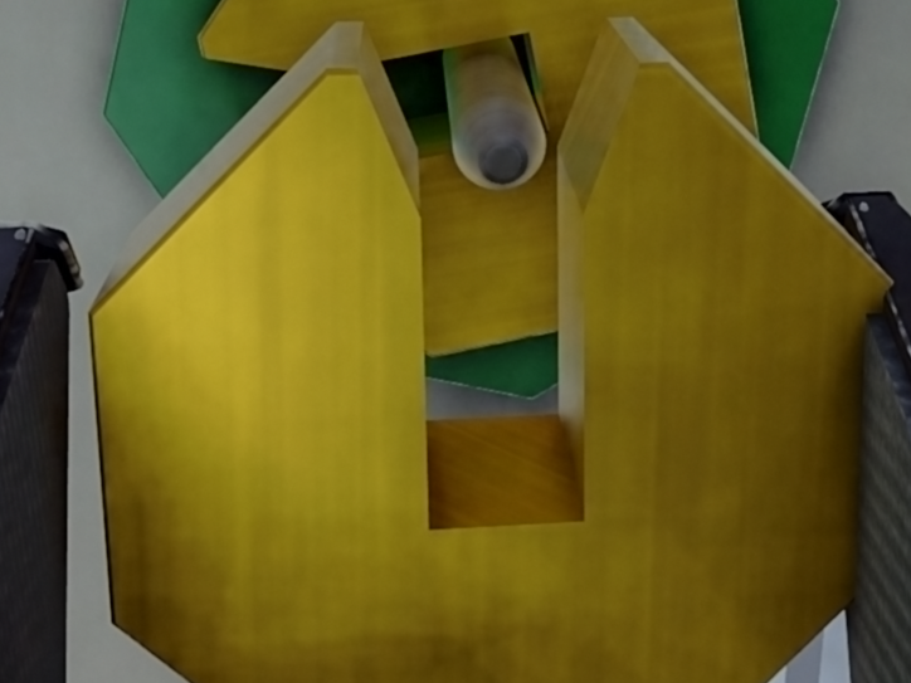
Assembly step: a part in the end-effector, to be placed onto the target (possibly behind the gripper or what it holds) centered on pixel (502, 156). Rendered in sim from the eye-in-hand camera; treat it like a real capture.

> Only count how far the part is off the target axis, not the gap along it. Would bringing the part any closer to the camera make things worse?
No

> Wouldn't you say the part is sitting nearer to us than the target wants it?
No

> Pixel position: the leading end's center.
[491, 353]

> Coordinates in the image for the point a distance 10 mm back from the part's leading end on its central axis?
[502, 427]

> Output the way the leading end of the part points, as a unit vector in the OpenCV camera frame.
[-0.14, -0.23, 0.96]

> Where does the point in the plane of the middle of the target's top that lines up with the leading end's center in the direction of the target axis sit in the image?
[482, 294]

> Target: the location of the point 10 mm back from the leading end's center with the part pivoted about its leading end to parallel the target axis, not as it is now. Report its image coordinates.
[501, 428]
